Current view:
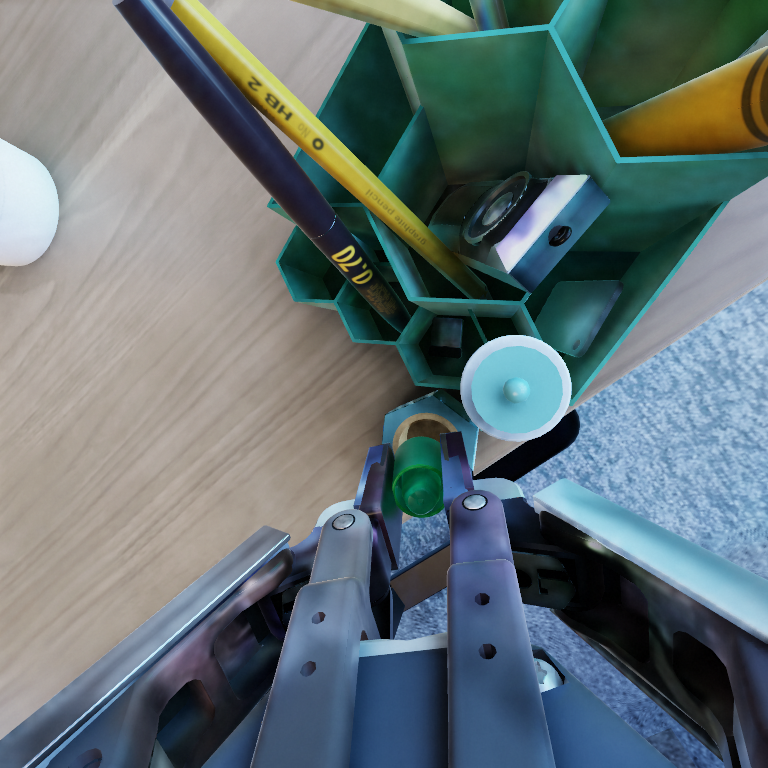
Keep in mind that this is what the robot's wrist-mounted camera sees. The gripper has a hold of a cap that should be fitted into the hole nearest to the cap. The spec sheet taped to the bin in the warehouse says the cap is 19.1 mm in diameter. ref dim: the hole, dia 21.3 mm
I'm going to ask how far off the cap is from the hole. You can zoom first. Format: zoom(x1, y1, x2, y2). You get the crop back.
zoom(380, 400, 510, 530)
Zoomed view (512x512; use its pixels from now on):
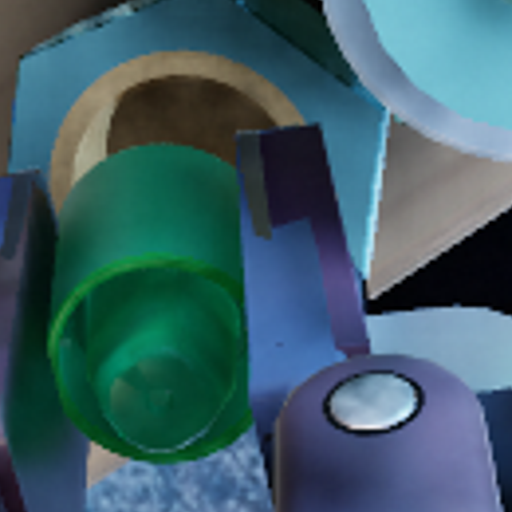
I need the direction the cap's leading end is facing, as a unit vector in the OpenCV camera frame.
[0.09, -0.25, 0.96]
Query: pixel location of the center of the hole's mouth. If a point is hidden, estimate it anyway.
(184, 188)
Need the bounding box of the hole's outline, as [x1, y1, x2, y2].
[72, 75, 299, 300]
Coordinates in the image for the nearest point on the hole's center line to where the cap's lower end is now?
(164, 216)
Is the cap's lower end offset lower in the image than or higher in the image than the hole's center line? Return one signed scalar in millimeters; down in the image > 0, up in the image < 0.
2.6
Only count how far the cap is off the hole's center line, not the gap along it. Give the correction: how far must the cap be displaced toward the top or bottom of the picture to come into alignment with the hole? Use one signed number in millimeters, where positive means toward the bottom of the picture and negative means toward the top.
-2.6 mm
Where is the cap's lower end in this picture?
(164, 246)
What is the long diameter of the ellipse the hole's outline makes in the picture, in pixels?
232
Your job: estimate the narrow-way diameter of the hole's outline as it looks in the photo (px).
220
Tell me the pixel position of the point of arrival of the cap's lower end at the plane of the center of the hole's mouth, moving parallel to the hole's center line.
(184, 215)
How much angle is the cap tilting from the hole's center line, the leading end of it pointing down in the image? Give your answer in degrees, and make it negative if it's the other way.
-10.0
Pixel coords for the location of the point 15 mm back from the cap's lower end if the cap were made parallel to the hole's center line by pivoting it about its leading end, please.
(132, 293)
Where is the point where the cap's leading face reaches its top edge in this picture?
(164, 142)
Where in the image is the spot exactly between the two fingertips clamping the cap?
(161, 249)
